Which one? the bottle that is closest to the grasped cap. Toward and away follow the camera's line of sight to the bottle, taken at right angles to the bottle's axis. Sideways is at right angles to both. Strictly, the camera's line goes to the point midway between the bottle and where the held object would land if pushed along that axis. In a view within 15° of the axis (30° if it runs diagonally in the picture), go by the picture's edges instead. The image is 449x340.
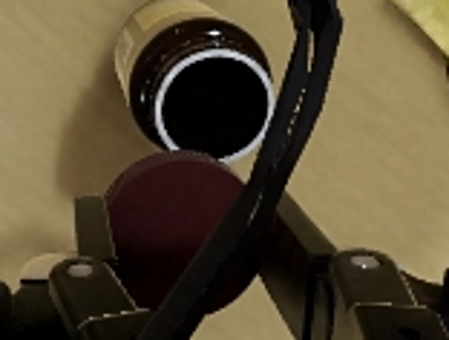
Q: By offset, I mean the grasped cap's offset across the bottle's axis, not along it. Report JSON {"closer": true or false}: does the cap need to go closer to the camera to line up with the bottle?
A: {"closer": true}
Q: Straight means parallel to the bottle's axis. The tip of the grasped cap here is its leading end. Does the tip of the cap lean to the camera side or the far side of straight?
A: It leans to the far side, by 6°.
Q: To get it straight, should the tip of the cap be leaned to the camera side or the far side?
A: Lean it 6° to the camera side.
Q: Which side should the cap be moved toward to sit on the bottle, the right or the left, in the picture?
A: right
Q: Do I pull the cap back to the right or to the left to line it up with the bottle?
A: right
